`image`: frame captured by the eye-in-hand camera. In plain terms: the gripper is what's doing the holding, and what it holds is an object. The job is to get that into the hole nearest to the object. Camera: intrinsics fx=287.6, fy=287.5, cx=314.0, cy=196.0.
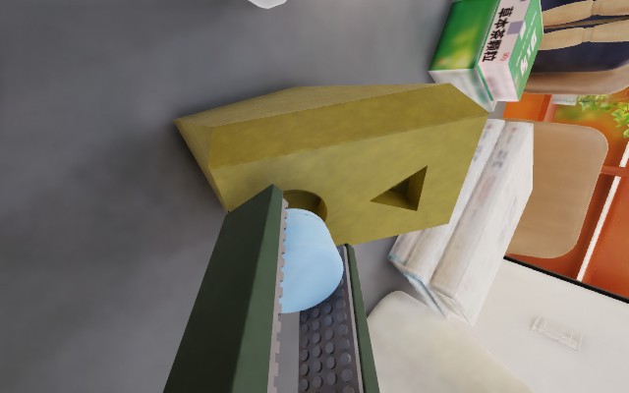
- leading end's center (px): (287, 243)
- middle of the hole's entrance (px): (290, 218)
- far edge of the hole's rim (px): (294, 240)
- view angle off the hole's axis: 48 degrees
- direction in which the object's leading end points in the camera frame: [-0.27, -0.52, 0.81]
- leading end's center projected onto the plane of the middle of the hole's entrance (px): (281, 210)
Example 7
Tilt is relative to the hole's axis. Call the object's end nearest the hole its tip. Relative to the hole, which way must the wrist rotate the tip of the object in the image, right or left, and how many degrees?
Right, 5 degrees
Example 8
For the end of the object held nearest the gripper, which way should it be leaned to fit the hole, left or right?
left
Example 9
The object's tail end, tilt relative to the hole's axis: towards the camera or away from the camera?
towards
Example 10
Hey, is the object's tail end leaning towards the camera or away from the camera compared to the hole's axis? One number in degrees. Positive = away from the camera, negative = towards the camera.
-11
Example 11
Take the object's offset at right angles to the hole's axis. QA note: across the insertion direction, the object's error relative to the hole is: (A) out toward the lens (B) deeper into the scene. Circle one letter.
A
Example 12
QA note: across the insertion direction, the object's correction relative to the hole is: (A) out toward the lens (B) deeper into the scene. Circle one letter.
B
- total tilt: 12 degrees
